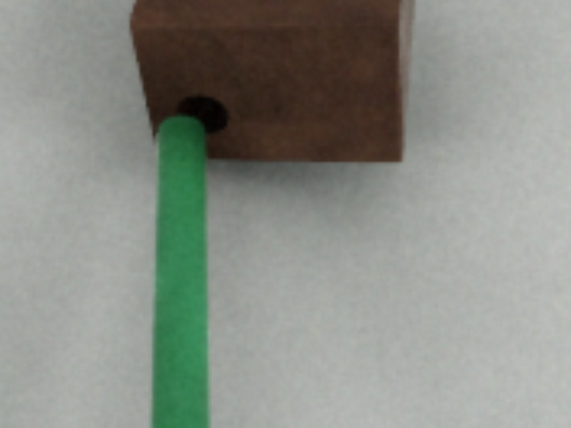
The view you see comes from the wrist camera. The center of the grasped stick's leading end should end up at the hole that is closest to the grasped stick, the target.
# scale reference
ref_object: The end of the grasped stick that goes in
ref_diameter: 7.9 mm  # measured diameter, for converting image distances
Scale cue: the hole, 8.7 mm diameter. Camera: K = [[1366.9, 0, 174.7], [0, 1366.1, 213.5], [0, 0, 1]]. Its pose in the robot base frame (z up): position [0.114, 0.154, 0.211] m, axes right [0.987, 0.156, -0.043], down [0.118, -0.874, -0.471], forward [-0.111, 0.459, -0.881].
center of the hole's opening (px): (202, 115)
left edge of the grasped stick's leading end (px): (157, 131)
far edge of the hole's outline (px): (197, 133)
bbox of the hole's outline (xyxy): [175, 95, 229, 134]
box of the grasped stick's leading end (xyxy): [157, 115, 205, 153]
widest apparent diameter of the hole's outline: 54 px
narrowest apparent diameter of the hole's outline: 38 px
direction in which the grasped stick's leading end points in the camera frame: [0.00, -0.67, 0.75]
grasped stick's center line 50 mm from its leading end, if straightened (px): (123, 390)
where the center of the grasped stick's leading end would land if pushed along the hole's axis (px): (183, 126)
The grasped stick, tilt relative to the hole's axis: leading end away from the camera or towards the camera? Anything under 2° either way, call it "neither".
away
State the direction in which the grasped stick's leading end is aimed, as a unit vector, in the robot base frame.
[-0.16, 0.93, -0.34]
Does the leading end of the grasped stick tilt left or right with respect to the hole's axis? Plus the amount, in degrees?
left, 8°
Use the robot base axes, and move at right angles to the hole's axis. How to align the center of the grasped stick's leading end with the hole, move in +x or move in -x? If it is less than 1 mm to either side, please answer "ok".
+x
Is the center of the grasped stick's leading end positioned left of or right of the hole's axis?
left
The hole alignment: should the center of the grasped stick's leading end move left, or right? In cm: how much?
right, 0.26 cm
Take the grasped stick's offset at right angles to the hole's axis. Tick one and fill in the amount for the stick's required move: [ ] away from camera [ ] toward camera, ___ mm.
Toward camera, 3.6 mm
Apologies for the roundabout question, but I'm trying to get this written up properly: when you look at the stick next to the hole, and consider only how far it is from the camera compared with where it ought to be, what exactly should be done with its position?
Move it closer to the camera
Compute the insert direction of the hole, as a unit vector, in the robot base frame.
[0.00, 0.97, -0.23]
